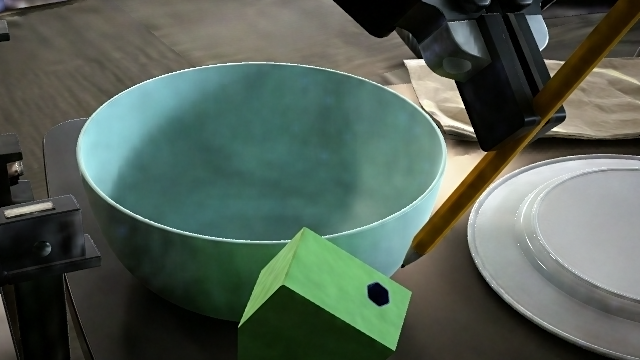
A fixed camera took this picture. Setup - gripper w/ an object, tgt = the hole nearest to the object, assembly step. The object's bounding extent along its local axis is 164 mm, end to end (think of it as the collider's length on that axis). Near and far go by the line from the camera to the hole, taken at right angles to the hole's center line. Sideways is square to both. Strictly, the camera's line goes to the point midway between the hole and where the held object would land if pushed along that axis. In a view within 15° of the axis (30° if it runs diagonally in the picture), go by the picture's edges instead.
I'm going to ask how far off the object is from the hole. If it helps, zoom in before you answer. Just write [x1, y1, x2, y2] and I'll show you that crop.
[300, 180, 480, 360]
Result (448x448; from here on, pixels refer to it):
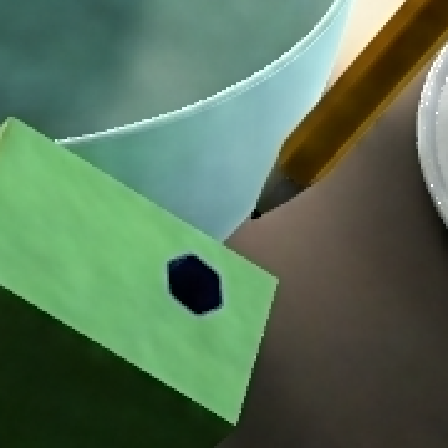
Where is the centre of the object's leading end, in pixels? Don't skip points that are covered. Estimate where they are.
[252, 218]
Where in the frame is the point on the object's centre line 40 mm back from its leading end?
[396, 54]
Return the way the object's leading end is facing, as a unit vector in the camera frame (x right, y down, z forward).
[-0.43, 0.59, 0.69]
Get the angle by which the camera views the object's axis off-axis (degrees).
45.9°
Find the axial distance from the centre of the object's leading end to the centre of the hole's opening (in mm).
26 mm
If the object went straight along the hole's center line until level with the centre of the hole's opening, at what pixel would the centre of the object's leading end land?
[157, 301]
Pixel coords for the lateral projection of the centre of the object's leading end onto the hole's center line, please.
[289, 201]
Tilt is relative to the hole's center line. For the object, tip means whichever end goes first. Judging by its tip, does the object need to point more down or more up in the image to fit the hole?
up
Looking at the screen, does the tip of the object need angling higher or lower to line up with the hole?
Higher
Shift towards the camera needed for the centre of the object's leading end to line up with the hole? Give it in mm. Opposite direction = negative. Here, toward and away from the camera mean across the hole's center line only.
-8
